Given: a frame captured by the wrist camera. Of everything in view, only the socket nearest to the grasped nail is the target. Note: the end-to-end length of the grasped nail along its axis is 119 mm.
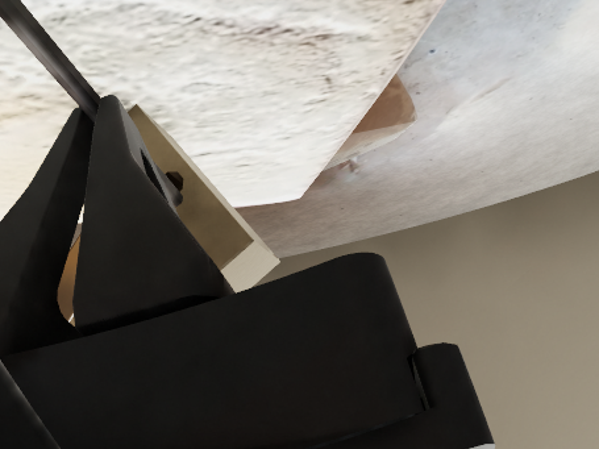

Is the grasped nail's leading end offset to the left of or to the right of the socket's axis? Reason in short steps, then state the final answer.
Leading end at [175, 199], socket at [170, 184]
Gap along the axis ≈ 4.2 mm
Pushed straight in, it lands at [180, 203]
Its miss has a component of 8.9 px to the right
Scale that way ≈ 3.01 px/mm
Offset = 8.9 / 3.01 = 3.0 mm
Final answer: right
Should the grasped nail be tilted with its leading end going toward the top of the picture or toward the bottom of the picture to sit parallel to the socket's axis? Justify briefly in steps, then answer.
Leading end at [175, 199]
50 mm back along its center line: [111, 126]
If it were straight, that would be at [97, 141]
The difference has a component of 13.1 px toward the top of the picture
At about 3.71 px/mm, that's 13.1 / 3.71 = 3.5 mm
Its back end leans asin(3.5 / 50) = 4° that way, so its leading end points toward the bottom of the picture
Final answer: up
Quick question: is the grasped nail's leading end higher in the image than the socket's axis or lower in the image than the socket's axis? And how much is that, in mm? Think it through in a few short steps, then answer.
Leading end at [175, 199], socket at [170, 184]
Gap along the axis ≈ 4.2 mm
Pushed straight in, it lands at [180, 203]
Its miss has a component of 21.0 px toward the bottom of the picture
Scale that way ≈ 2.99 px/mm
Offset = 21.0 / 2.99 = 7.0 mm
Final answer: lower, 7.0 mm
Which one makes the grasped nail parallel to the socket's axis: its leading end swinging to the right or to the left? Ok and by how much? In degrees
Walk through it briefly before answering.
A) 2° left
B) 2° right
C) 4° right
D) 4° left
Leading end at [175, 199]
50 mm back along its center line: [111, 126]
If it were straight, that would be at [97, 141]
The difference has a component of 13.1 px to the right
At about 3.71 px/mm, that's 13.1 / 3.71 = 3.5 mm
Its back end leans asin(3.5 / 50) = 4° that way, so its leading end points to the left
Final answer: C
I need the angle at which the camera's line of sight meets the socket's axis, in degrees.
29°
